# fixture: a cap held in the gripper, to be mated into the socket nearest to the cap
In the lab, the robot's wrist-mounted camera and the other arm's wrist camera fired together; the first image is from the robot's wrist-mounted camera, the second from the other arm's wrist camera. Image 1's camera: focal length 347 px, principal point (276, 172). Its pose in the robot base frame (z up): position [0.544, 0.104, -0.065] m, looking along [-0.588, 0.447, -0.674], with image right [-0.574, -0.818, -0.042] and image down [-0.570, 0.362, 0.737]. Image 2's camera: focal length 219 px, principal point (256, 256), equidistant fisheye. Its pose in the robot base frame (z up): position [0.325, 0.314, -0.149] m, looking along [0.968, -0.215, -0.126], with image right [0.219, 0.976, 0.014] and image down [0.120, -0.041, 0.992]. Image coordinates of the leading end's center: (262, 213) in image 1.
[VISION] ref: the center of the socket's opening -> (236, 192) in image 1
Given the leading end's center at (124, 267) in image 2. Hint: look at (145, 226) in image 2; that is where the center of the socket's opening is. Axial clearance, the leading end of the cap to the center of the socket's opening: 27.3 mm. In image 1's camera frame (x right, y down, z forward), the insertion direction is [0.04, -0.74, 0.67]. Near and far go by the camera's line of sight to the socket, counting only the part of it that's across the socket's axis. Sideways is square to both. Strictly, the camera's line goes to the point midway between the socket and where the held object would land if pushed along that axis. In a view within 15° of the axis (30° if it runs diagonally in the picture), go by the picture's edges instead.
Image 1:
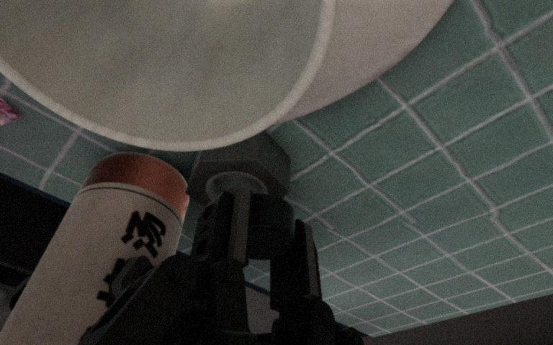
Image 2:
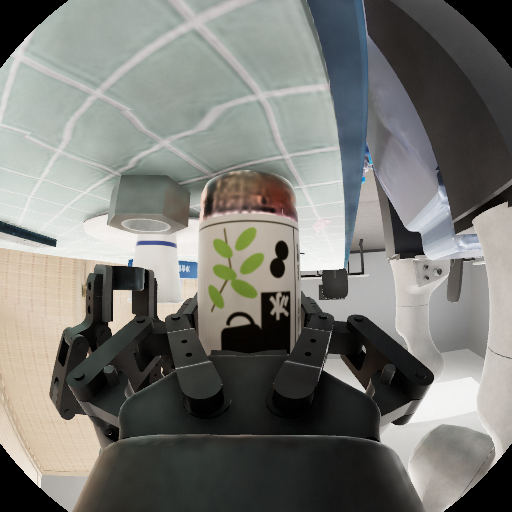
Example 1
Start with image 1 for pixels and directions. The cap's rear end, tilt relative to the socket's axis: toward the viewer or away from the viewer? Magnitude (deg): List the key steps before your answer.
Leading end at (262, 213)
10 mm back along its center line: (260, 232)
If it were straight, that would be at (260, 232)
The difference has a component of 0.1 px away from the viewer
At about 1.22 px/mm, that's 0.1 / 1.22 = 0.1 mm
Its rear end leans asin(0.1 / 10) = 1° that way, so its leading end points toward the viewer
So: 1 degree away

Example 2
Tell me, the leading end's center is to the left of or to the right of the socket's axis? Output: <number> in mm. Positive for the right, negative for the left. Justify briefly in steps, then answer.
Leading end at (262, 213), socket at (236, 192)
Gap along the axis ≈ 27.3 mm
Pushed straight in, it lands at (265, 170)
Its miss has a component of 26.3 px to the right
Scale that way ≈ 1.86 px/mm
Offset = 26.3 / 1.86 = 14.1 mm
So: 14.1

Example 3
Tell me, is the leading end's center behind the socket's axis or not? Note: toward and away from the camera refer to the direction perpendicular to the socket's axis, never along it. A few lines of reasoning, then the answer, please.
Image 1: leading end at (262, 213), socket at (236, 192)
Image 2: leading end at (124, 267), socket at (145, 226)
Let g be the gap along the axis, d the offset away from image 1's camera, and s the offset to the right in image 1
s ≈ 14.2 mm
In image 1 it looks 8.2 mm out along the axis: 0.78 g + 0.62 d - 0.03 s = 8.2
In image 2 it looks 31.5 mm out along the axis: 0.97 g - 0.25 d = 31.5
Solving: g = 27.2 mm, d = -20.3 mm
So: No
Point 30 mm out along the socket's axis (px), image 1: (229, 238)
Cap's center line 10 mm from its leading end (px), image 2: (124, 281)
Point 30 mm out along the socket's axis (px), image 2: (143, 270)
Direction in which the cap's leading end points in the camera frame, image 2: [-0.02, -0.99, 0.13]
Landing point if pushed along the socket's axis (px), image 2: (127, 231)
